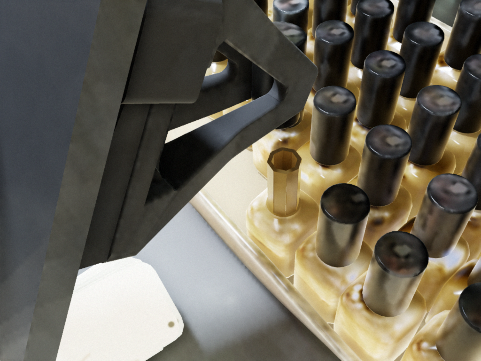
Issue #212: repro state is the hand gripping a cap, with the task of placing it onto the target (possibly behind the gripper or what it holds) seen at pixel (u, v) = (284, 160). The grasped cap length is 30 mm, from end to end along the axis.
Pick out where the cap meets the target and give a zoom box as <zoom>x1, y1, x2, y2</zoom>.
<zoom>200, 80, 340, 220</zoom>
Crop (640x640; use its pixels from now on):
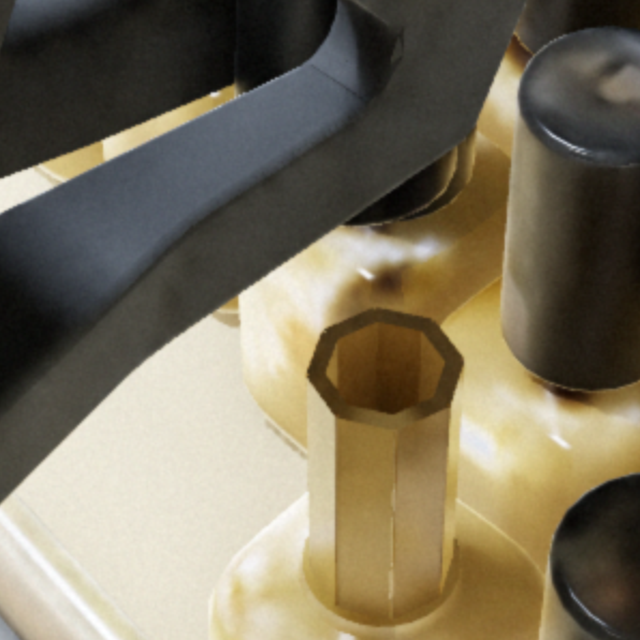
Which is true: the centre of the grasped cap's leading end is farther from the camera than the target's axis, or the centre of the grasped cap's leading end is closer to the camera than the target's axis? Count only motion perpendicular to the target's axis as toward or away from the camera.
farther
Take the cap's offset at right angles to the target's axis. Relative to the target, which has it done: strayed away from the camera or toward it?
away
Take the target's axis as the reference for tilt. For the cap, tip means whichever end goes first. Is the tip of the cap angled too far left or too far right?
Too far left
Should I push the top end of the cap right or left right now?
Left
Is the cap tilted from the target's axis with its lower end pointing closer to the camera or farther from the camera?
closer
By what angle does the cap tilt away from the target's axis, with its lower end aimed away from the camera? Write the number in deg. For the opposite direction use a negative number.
-9.0
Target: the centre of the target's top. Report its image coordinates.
x=385, y=367
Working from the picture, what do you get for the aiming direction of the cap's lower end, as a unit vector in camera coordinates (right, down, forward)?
[0.00, 0.72, 0.70]
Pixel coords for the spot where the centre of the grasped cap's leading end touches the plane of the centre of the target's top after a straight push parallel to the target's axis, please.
x=344, y=312
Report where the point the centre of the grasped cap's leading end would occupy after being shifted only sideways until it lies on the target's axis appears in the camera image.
x=388, y=220
